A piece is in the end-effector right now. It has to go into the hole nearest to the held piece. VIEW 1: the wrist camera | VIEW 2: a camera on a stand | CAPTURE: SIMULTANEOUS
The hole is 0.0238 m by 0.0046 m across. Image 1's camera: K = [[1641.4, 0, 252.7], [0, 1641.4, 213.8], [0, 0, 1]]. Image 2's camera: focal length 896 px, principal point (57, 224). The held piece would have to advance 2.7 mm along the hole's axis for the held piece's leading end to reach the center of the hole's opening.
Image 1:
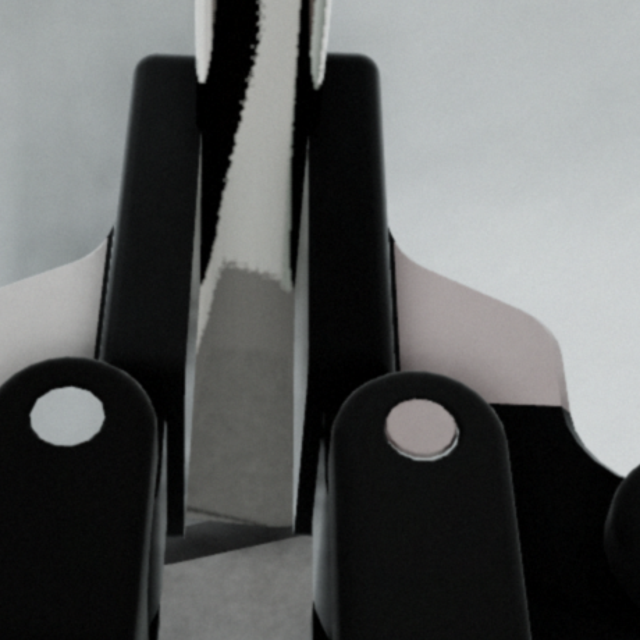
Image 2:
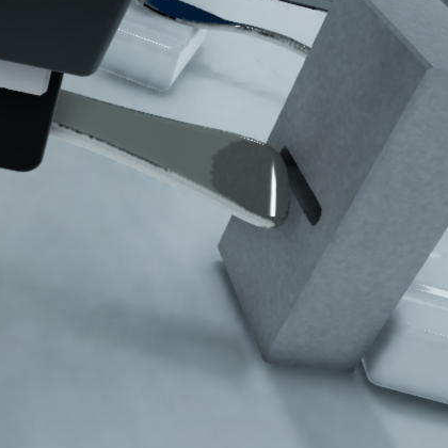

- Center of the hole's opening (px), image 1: (244, 530)
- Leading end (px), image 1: (222, 516)
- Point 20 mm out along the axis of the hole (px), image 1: (222, 440)
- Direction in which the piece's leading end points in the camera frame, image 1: [-0.03, 0.60, 0.80]
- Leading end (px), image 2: (287, 192)
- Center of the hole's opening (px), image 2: (298, 184)
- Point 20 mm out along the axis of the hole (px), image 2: (206, 168)
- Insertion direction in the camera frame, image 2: [0.96, 0.14, 0.25]
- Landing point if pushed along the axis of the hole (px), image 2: (299, 194)
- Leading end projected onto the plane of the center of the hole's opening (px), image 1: (225, 527)
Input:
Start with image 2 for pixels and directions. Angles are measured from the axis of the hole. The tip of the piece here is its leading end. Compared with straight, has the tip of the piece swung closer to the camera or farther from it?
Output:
closer
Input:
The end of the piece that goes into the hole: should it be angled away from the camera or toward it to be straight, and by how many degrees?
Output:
Away from the camera, 4.4°
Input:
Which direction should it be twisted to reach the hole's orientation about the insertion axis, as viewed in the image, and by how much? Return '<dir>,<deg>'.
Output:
counterclockwise,16.7
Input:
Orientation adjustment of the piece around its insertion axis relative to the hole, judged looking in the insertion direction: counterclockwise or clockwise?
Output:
counterclockwise
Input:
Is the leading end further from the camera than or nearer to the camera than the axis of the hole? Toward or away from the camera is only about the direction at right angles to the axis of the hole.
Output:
Nearer
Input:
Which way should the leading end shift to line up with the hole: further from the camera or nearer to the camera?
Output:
Further
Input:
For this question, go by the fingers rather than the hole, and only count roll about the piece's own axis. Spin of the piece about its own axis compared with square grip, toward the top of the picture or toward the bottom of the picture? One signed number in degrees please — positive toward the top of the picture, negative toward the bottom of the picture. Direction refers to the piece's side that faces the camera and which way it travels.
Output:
-4.9
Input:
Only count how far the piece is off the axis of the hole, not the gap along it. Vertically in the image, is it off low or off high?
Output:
Low
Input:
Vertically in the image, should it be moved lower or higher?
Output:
Higher
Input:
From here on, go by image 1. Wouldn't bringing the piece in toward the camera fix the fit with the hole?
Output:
Yes
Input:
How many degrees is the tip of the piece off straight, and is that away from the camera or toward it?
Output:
4.7°, away from the camera
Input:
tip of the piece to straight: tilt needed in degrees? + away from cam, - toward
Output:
-4.7°
